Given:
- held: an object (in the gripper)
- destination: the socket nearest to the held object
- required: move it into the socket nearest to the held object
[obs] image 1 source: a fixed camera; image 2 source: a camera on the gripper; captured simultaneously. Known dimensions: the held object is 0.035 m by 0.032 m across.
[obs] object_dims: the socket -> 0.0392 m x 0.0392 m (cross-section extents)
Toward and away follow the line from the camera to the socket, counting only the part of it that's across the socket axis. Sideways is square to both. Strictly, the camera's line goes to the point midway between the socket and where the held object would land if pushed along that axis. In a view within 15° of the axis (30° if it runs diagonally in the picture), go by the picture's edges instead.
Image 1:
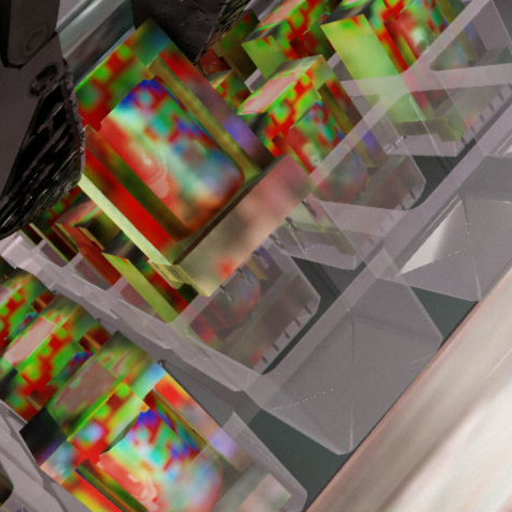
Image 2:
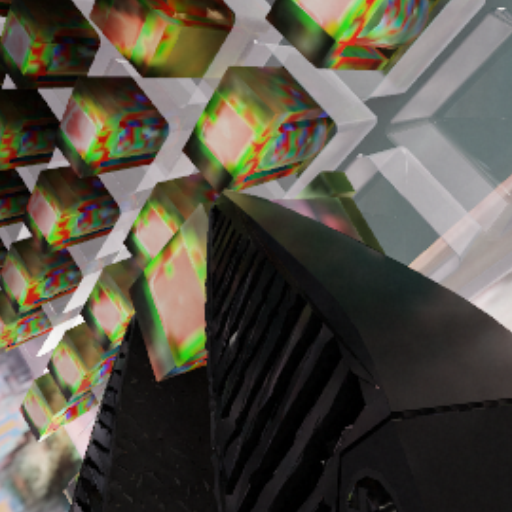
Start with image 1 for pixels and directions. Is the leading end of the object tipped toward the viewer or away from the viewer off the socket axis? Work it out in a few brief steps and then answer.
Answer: If it were straight, the object would be seen about 63° from end-on
It's seen about 77° from end-on
Its rear end leans 77 - 63 = 14° away from the viewer, so its leading end points toward the viewer
Final answer: toward
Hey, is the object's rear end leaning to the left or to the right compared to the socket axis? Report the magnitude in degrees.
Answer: 4 deg left
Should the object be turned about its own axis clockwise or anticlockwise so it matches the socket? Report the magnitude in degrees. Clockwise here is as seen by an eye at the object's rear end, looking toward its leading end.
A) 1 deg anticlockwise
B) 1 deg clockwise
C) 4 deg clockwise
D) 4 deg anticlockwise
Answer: D
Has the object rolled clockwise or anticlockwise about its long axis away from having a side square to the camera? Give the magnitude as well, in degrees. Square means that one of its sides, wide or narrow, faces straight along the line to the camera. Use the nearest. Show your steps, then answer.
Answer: Across its leading end, its midline runs from (213, 298) to (291, 217)
Square to the camera, that would run from (211, 296) to (295, 217)
So it's rolled about 13° anticlockwise
Final answer: 13 deg anticlockwise
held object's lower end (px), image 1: (252, 257)
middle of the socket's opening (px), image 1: (276, 290)
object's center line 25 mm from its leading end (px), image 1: (177, 176)
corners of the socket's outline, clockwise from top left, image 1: (286, 220), (390, 238), (265, 378), (181, 333)
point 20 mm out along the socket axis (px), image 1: (227, 229)
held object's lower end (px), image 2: (348, 260)
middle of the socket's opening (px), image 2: (363, 249)
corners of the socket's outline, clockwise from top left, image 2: (361, 150), (466, 265), (366, 341), (281, 236)
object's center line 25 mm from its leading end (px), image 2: (282, 274)
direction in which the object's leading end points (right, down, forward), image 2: [0.67, 0.02, 0.74]
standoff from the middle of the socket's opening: 10.6 mm
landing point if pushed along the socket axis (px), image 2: (364, 248)
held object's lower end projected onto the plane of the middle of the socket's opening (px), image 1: (278, 288)
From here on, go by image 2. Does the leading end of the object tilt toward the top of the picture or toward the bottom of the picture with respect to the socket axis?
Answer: down
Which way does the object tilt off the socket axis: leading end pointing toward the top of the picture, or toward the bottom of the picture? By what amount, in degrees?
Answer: 14 deg down
